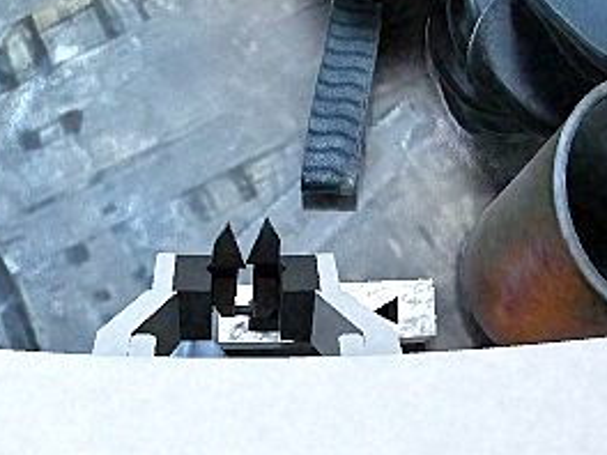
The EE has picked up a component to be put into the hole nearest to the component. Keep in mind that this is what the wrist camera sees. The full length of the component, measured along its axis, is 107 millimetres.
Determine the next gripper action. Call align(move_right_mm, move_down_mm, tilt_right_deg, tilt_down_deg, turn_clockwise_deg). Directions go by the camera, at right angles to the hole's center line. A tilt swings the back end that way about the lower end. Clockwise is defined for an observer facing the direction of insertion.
align(13.6, 0.3, -3, 3, 0)
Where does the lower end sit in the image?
[243, 312]
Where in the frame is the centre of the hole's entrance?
[281, 314]
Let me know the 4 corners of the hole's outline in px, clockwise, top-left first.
[250, 299], [312, 297], [312, 330], [250, 331]
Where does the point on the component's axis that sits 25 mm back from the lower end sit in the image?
[244, 298]
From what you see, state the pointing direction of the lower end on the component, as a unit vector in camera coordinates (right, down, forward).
[0.02, 0.43, 0.90]
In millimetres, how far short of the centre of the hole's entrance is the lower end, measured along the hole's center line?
Unclear when looking along the axis: about 0 to 13 mm. A look from the side would help.
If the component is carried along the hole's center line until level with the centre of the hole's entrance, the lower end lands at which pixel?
[244, 314]
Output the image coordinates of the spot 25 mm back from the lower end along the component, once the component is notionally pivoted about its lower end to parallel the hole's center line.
[239, 302]
